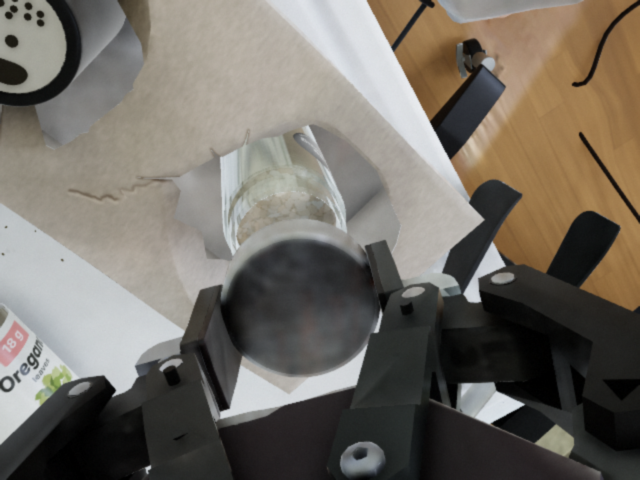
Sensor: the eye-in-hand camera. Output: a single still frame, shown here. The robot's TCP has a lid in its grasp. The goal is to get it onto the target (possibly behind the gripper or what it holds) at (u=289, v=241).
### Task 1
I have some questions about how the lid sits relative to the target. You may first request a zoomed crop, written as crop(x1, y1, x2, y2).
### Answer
crop(90, 130, 390, 430)
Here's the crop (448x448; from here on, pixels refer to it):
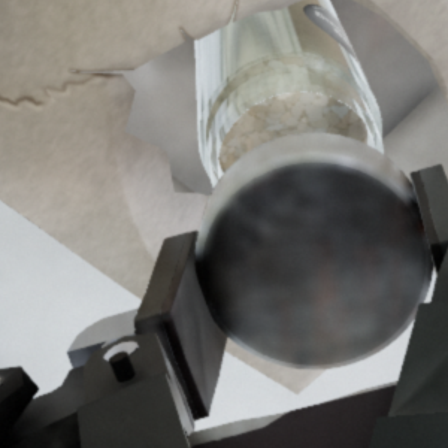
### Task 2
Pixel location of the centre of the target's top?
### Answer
(298, 166)
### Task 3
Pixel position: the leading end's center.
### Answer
(314, 239)
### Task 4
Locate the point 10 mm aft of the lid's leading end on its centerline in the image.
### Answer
(314, 261)
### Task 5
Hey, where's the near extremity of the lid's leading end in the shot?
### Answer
(291, 133)
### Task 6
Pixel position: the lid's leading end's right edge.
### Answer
(425, 217)
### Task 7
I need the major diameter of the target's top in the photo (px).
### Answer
176 px
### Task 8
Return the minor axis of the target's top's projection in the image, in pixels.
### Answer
154 px
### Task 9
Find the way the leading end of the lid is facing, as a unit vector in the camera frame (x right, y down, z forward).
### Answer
[-0.04, -0.33, 0.94]
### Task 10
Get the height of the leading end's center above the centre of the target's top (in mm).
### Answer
26.0 mm
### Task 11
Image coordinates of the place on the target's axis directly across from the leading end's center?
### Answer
(312, 227)
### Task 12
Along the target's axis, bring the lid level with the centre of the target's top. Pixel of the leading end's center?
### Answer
(299, 177)
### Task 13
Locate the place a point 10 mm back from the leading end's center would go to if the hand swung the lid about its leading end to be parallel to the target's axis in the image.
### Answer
(320, 267)
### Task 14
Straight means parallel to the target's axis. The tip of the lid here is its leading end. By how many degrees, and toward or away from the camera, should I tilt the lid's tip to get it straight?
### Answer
10 degrees, toward the camera.
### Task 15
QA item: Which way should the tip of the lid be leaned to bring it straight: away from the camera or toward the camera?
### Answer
The tip should be leaned 10° toward the camera.
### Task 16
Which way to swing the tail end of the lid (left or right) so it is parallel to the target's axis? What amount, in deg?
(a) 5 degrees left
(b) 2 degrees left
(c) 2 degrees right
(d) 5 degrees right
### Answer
d
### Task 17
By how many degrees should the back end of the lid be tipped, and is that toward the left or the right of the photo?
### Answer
5°, toward the right.
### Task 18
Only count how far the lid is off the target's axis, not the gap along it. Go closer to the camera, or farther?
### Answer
Closer.
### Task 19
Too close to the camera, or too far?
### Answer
Too far.
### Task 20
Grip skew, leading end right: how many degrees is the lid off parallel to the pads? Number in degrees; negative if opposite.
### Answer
0
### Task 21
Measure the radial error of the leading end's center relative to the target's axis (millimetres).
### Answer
2.9 mm
